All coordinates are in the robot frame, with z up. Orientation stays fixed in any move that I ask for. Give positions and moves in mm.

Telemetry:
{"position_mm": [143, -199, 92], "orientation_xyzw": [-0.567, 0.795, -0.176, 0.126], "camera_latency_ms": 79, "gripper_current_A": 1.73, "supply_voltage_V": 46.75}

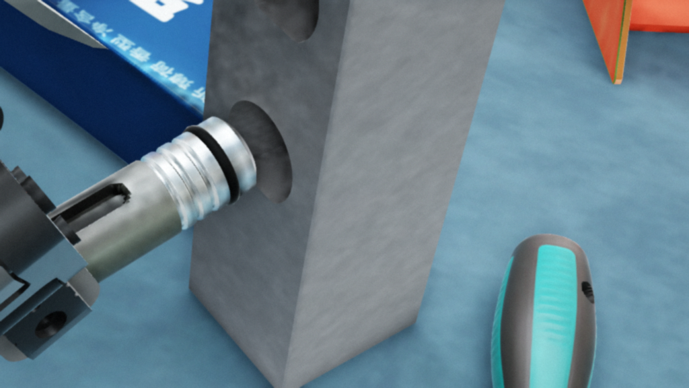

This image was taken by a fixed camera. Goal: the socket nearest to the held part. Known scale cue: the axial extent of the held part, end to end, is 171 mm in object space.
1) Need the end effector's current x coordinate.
143
